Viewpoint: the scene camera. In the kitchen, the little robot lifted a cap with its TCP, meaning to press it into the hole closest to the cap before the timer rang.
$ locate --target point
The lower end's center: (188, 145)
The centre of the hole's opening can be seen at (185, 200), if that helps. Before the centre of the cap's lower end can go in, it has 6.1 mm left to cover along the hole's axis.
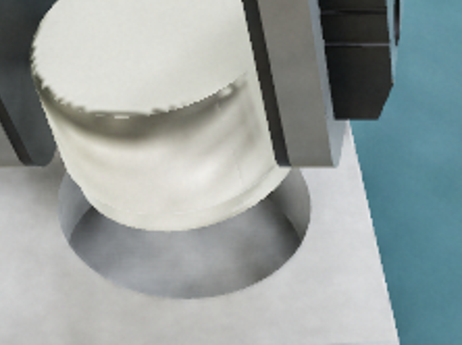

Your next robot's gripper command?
Tilt the cap's rear end 13° to the right, pivoting on its lower end. Move the cap 4 mm toward the viewer. Then push it straight in.
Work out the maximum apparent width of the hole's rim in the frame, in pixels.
254
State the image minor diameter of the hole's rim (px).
183
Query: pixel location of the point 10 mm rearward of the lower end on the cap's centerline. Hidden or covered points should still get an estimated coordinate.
(170, 85)
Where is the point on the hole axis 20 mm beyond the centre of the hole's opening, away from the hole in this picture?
(184, 81)
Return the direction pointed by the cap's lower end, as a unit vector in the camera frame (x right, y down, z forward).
[0.15, 0.56, 0.82]
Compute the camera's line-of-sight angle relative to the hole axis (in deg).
44
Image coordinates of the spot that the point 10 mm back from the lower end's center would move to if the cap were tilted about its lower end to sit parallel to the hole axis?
(188, 84)
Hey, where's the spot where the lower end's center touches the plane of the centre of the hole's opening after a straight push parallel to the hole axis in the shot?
(189, 179)
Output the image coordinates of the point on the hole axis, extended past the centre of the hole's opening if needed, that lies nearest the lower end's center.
(185, 167)
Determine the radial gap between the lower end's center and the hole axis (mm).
4
